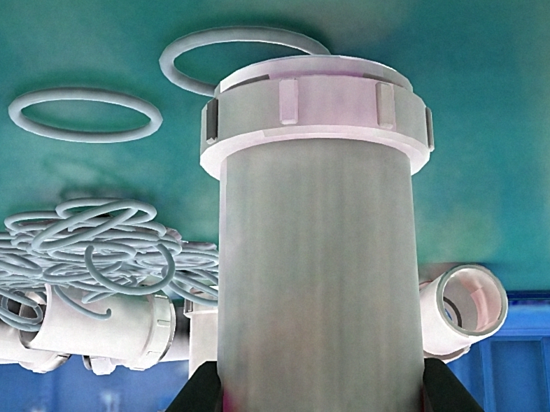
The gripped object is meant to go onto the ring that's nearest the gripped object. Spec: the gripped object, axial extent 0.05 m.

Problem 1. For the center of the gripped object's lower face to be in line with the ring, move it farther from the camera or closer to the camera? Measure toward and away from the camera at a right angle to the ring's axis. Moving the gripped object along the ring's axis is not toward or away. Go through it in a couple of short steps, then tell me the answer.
Leading end at (313, 91), ring at (247, 71)
Gap along the axis ≈ 4.0 mm
Pushed straight on, it lands at (312, 64)
Its miss has a component of 7.5 px closer to the camera
Scale that way ≈ 2.71 px/mm
Offset = 7.5 / 2.71 = 2.8 mm
Final answer: Farther
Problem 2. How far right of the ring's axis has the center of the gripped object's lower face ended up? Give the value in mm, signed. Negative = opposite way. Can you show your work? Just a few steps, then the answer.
Leading end at (313, 91), ring at (247, 71)
Gap along the axis ≈ 4.0 mm
Pushed straight on, it lands at (312, 64)
Its miss has a component of 65.7 px right
Scale that way ≈ 7.26 px/mm
Offset = 65.7 / 7.26 = 9.0 mm
Final answer: 9.0
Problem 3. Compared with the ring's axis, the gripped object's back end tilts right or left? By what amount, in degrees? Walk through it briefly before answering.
Leading end at (313, 91)
30 mm back along its center line: (319, 321)
If it were straight, that would be at (316, 321)
The difference has a component of 2.6 px right
At about 8.2 px/mm, that's 2.6 / 8.2 = 0.3 mm
Its back end leans asin(0.3 / 30) = 1° that way, so its leading end points left
Final answer: Right, 1 deg
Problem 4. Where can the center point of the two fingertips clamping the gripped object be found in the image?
(322, 398)
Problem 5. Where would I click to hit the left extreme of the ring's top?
(158, 71)
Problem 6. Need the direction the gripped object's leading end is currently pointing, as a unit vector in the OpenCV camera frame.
[-0.02, -0.93, 0.37]
